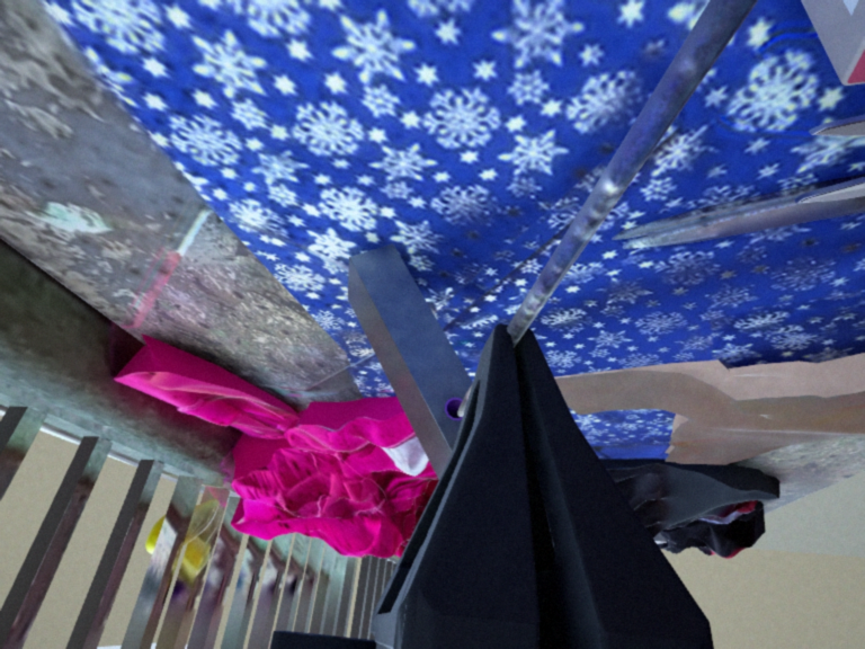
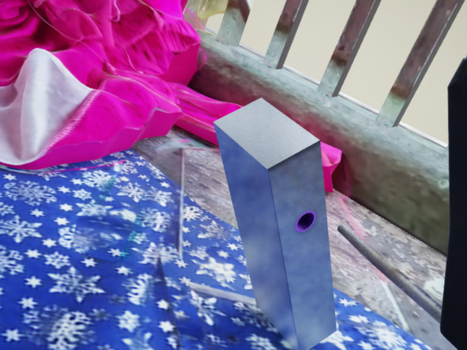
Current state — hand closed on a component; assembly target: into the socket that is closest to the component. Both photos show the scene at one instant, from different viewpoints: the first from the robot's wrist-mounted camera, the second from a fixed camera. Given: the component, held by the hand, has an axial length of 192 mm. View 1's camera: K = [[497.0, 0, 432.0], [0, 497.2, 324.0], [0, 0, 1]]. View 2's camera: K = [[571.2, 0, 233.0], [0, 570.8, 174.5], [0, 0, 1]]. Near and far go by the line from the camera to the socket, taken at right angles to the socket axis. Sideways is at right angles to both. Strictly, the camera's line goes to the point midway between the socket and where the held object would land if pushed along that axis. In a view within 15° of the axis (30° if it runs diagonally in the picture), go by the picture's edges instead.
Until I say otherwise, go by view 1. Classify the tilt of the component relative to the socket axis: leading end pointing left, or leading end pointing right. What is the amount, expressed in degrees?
0 degrees
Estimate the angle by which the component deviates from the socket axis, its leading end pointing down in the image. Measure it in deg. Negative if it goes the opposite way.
0
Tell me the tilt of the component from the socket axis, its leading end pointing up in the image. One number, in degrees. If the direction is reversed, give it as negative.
0
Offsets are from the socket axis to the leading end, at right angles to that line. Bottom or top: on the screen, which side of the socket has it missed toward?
bottom
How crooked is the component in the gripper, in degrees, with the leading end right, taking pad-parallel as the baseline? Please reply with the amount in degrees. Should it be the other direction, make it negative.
0
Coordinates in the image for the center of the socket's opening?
(456, 408)
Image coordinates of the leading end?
(460, 414)
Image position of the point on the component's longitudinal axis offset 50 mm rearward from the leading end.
(496, 358)
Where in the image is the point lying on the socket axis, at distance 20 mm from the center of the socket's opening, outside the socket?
(467, 391)
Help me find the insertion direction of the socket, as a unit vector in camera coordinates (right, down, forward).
[-0.16, 0.48, 0.86]
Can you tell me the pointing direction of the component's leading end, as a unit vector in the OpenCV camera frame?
[-0.16, 0.48, 0.86]
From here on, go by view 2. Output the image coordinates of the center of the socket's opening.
(305, 221)
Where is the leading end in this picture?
(338, 226)
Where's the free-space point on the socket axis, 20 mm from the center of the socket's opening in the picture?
(339, 252)
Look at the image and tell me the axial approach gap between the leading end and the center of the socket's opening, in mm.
14 mm
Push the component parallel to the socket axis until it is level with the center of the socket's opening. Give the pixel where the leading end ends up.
(314, 205)
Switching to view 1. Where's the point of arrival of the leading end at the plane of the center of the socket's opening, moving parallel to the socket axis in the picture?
(452, 425)
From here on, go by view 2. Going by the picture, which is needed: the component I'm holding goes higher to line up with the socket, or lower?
lower
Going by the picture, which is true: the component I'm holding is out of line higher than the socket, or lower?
higher
